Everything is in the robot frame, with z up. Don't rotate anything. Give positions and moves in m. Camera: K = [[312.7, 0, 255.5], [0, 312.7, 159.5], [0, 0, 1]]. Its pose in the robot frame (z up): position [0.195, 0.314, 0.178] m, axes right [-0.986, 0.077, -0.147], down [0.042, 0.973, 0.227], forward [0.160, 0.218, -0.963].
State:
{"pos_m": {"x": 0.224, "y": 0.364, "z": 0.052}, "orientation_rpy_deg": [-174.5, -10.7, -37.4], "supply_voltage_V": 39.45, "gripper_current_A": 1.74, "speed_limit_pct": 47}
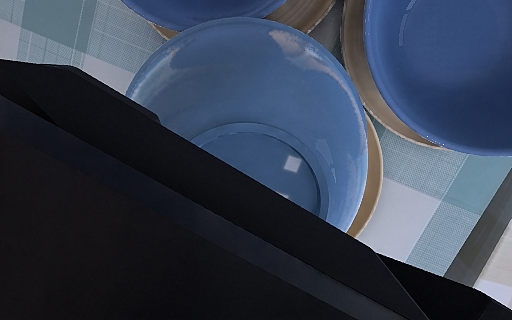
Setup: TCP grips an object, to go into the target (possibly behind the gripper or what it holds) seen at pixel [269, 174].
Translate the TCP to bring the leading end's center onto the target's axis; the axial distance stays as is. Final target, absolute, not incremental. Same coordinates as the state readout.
{"x": 0.216, "y": 0.399, "z": 0.052}
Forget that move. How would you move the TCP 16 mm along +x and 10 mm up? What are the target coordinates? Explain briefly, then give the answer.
Now at {"x": 0.224, "y": 0.364, "z": 0.052}
Move by {"x": 0.016, "y": 0.000, "z": 0.010}
x: 0.224 + 0.016 = 0.240
y: 0.364 + 0.000 = 0.364
z: 0.052 + 0.010 = 0.062
=> {"x": 0.240, "y": 0.364, "z": 0.062}
